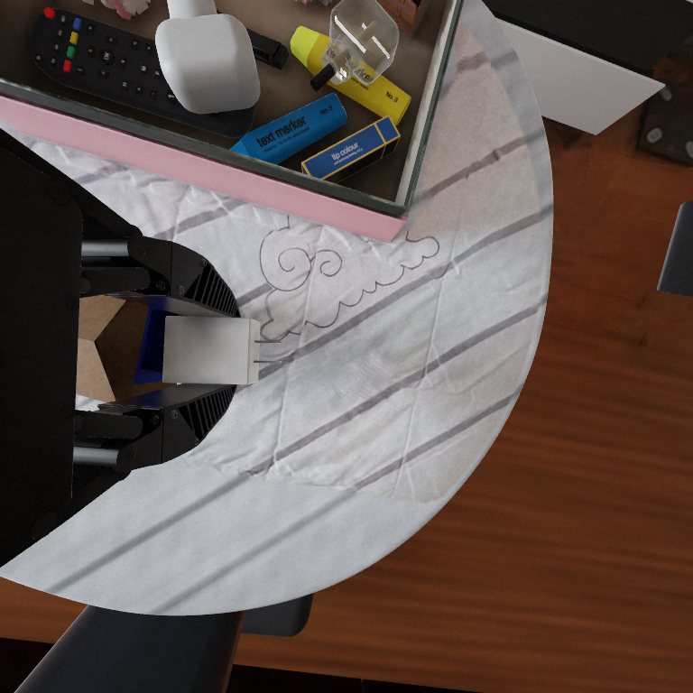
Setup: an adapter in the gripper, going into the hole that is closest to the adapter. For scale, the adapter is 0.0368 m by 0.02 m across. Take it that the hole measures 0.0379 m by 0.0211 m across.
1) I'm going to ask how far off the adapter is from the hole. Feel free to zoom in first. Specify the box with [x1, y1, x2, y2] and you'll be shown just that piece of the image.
[90, 230, 290, 430]
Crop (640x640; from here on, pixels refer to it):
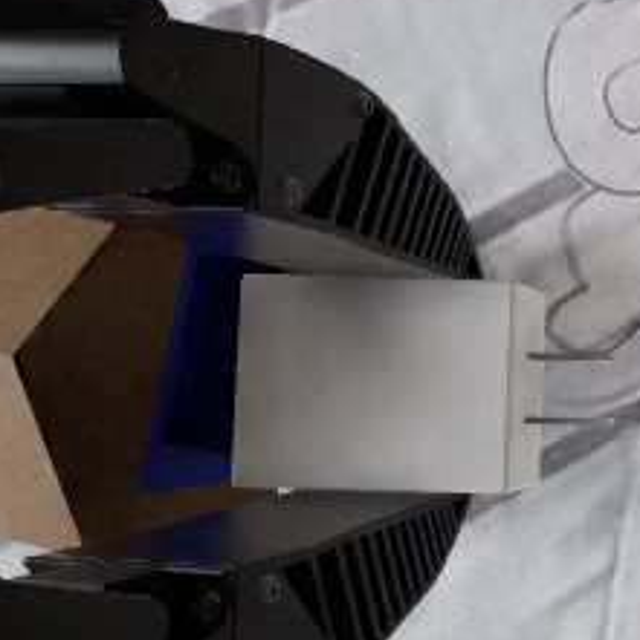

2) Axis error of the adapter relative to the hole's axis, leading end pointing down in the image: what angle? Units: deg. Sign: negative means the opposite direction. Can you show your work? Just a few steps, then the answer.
Leading end at (266, 381)
50 mm back along its center line: (544, 388)
If it were straight, that would be at (524, 443)
The difference has a component of 59.2 px up in the image
At about 5.64 px/mm, that's 59.2 / 5.64 = 10.5 mm
Its tail end leans asin(10.5 / 50) = 12° that way, so its leading end points down in the image
So: 12

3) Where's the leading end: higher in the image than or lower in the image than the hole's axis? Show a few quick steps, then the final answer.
Leading end at (266, 381), hole at (223, 361)
Gap along the axis ≈ 8.8 mm
Pushed straight in, it lands at (222, 371)
Its miss has a component of 9.8 px down in the image
Scale that way ≈ 5.57 px/mm
Offset = 9.8 / 5.57 = 1.8 mm
So: Lower

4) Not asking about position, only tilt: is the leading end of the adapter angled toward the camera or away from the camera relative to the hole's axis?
Toward

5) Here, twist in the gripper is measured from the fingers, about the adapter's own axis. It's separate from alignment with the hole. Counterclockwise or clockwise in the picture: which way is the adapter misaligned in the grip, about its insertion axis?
clockwise

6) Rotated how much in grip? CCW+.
-2°

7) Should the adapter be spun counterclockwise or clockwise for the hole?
Counterclockwise

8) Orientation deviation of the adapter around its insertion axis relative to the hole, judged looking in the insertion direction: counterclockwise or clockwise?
clockwise

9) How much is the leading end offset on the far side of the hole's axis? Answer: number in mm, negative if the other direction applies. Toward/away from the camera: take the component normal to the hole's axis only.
0.6

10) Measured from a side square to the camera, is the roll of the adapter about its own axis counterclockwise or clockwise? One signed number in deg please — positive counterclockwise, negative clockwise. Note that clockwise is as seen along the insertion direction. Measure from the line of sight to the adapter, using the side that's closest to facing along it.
-1

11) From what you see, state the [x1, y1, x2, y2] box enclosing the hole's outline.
[154, 251, 284, 468]

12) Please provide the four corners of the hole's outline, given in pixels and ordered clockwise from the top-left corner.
(198, 251), (284, 266), (244, 458), (154, 468)

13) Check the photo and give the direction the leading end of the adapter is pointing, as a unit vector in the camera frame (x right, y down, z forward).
[-1.00, -0.02, -0.02]
